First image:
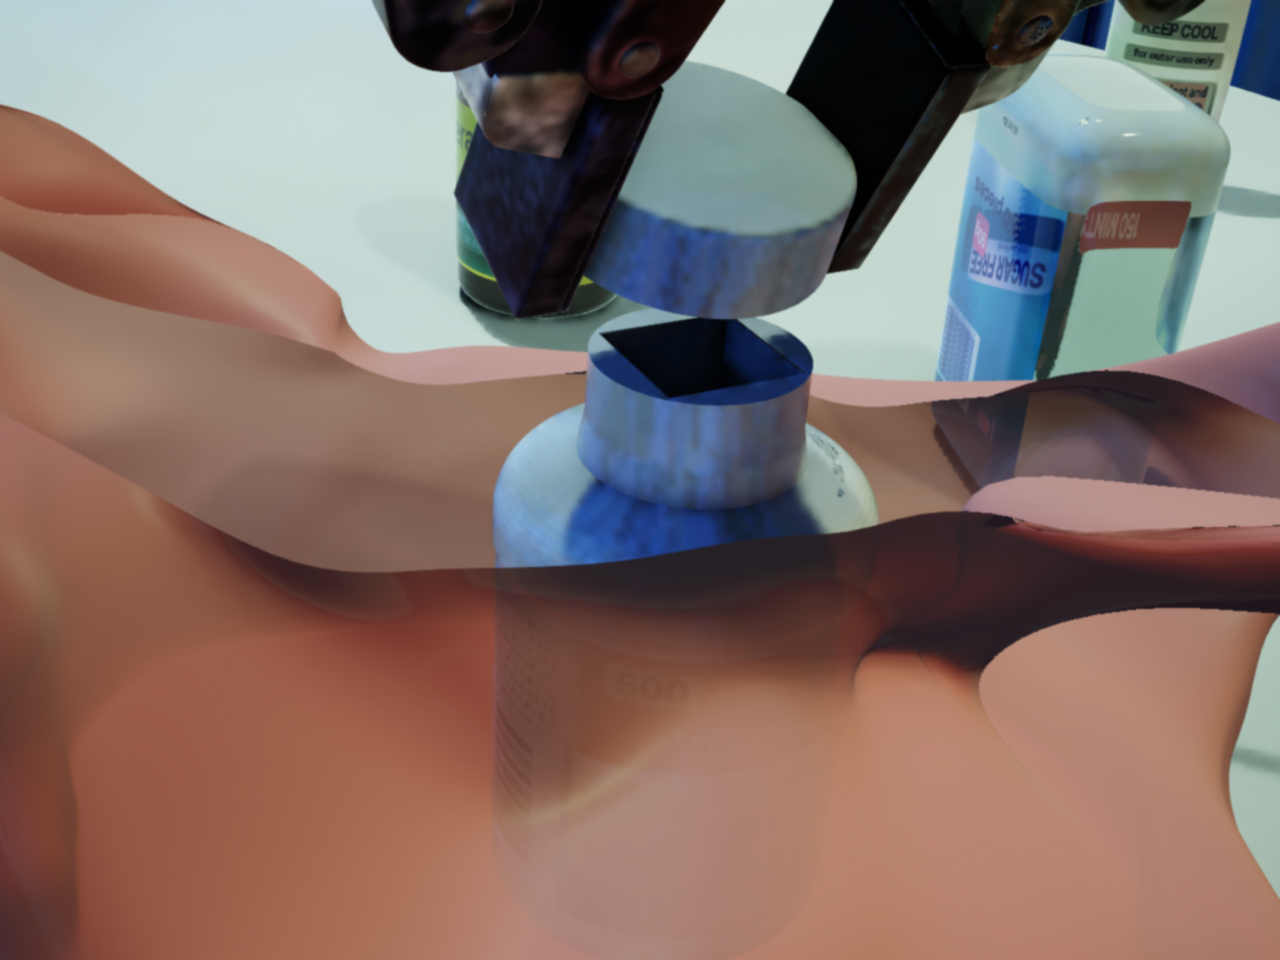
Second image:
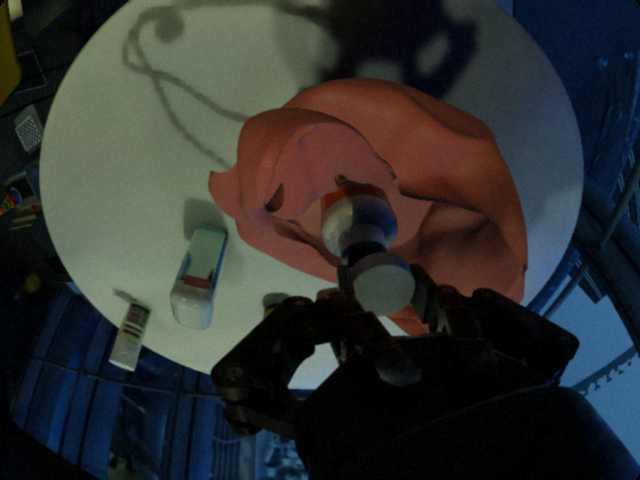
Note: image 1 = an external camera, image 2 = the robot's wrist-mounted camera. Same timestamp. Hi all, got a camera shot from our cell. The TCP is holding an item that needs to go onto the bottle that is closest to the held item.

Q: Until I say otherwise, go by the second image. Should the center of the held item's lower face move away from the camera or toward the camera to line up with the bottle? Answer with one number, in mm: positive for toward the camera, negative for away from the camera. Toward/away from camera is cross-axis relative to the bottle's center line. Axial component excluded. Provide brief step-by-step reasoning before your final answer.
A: The second image: leading end at (379, 280), bottle at (364, 257)
The first image: leading end at (681, 221), bottle at (700, 352)
Let g be the gap along the axis, d the offset away from the second image's camera, and s the offset to the right in the second image
s ≈ 6.5 mm
In the second image it looks 15.2 mm out along the axis: 0.75 g + 0.66 d - 0.02 s = 15.2
In the first image it looks -3.9 mm across the axis (right is positive): -0.75 d - 0.67 s = -3.9
Solving: g = 21.0 mm, d = -0.6 mm
=> -0.6
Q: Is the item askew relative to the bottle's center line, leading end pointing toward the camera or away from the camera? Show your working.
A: If it were straight, the item would be seen about 54° from end-on
It's seen about 39° from end-on
Its back end leans 54 - 39 = 15° toward the camera, so its leading end points away from the camera
=> Away
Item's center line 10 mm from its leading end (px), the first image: (699, 154)
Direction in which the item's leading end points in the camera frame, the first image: [-0.22, 0.71, 0.67]
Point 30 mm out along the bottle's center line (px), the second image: (371, 295)
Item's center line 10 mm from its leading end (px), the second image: (382, 290)
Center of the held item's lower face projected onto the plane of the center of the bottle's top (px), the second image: (373, 254)
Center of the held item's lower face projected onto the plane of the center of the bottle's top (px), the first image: (669, 366)
